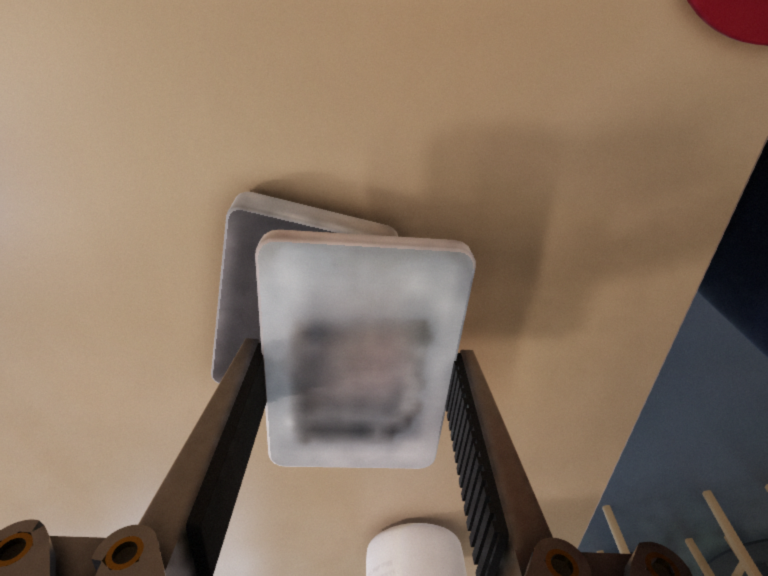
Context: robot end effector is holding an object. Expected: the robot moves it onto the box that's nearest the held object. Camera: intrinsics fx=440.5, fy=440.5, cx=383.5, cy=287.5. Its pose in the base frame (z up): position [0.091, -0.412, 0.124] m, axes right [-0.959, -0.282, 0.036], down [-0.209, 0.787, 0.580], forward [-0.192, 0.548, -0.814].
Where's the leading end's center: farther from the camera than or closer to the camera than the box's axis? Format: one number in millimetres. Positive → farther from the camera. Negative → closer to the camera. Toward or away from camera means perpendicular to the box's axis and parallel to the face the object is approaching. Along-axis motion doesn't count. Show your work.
Leading end at x=359, y=357, box at x=296, y=321
Gap along the axis ≈ 24.3 mm
Pushed straight on, it lands at x=360, y=313
Its miss has a component of 14.7 px closer to the camera
Scale that way ≈ 1.99 px/mm
Offset = 14.7 / 1.99 = 7.4 mm
=> -7.4
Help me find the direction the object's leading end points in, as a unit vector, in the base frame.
[-0.02, 0.10, -1.00]
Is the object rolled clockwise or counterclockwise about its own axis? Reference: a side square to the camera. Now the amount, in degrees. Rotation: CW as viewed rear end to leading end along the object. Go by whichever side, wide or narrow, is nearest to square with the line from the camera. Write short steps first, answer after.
Across its leading end, its midline runs from x=268, y=354 to x=447, y=360
Square to the camera, that would run from x=268, y=358 to x=448, y=356
So it's rolled about 3° clockwise
=> 3° clockwise
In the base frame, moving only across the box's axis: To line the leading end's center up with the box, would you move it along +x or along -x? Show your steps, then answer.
Move right ≈ -24.0 mm, along [-0.99, -0.13, 0.00]
Move farther from the camera ≈ 7.4 mm, along [-0.13, 0.99, 0.00]
x: -24.0 × -0.99 + 7.4 × -0.13 = 22.8 mm
=> +x
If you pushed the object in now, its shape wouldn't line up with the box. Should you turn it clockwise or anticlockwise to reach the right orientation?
Turn it clockwise.
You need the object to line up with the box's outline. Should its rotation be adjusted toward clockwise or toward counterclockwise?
It should be adjusted toward clockwise.
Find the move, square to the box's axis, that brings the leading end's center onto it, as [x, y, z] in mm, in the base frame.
[22.8, 10.5, 0.0]
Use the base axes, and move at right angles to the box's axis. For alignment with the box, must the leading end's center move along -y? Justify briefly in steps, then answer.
Move right ≈ -24.0 mm, along [-0.99, -0.13, 0.00]
Move farther from the camera ≈ 7.4 mm, along [-0.13, 0.99, 0.00]
y: -24.0 × -0.13 + 7.4 × 0.99 = 10.4 mm
=> no
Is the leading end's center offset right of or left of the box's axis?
right
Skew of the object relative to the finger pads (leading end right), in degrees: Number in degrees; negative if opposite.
-2
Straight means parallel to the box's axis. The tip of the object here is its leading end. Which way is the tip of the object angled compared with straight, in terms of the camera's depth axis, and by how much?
Away from the camera, 6°
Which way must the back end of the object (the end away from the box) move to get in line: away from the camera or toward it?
Away from the camera
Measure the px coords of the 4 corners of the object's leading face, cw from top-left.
x=260, y=226, x=472, y=239, x=430, y=451, x=273, y=448
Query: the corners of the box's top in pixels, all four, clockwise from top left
x=225, y=202, x=405, y=245, x=346, y=405, x=208, y=383
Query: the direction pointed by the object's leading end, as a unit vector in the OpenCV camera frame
[-0.05, -0.50, 0.87]
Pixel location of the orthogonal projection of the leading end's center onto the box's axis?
x=287, y=367
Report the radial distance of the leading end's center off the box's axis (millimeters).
25.1
